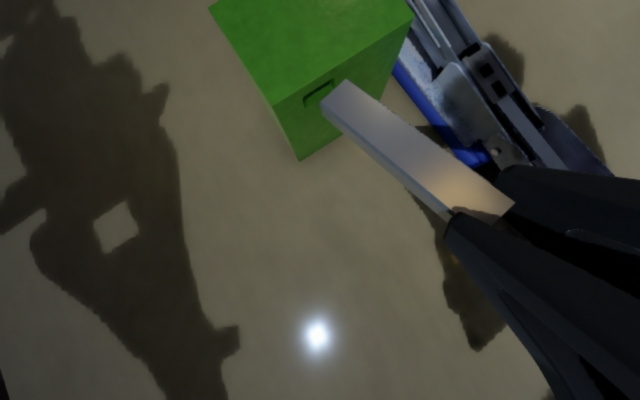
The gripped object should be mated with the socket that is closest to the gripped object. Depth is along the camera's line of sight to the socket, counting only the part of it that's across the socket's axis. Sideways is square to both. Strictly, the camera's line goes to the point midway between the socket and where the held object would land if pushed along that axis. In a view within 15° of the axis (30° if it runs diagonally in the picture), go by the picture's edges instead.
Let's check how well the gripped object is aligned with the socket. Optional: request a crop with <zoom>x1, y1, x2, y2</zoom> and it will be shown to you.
<zoom>250, 0, 520, 270</zoom>
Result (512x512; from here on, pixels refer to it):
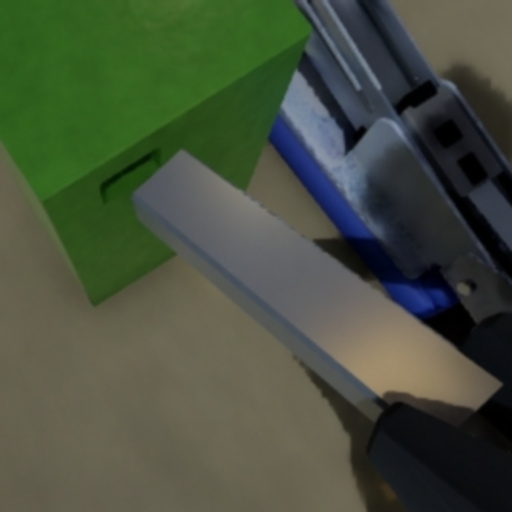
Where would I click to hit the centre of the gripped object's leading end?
[160, 184]
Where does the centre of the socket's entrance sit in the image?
[130, 176]
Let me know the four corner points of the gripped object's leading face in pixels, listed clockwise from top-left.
[130, 195], [185, 146], [188, 174], [137, 219]
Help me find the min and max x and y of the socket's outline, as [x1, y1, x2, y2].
[98, 145, 160, 205]
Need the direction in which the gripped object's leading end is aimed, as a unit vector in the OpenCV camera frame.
[-0.64, -0.68, 0.34]
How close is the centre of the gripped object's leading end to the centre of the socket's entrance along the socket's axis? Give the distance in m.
0.007 m
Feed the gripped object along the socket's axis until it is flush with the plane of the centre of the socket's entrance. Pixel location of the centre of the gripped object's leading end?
[138, 152]
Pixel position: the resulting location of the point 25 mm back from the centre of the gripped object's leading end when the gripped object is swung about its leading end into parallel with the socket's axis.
[248, 311]
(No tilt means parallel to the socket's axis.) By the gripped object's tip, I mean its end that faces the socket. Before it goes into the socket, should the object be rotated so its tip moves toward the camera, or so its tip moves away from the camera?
It should be rotated so its tip moves toward the camera.
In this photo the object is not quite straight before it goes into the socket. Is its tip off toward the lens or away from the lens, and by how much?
Away from the lens, 11°
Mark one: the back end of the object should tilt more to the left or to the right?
left
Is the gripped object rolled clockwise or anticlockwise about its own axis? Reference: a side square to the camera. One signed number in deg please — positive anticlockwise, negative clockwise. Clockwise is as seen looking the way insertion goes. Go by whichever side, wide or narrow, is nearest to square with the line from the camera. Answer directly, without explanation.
-25
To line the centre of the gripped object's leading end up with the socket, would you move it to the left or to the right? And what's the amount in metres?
0.003 m left
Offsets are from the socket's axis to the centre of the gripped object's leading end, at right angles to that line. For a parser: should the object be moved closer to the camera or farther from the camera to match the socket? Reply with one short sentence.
It should be moved farther from the camera.
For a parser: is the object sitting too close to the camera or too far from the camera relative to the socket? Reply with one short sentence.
It is too close to the camera.
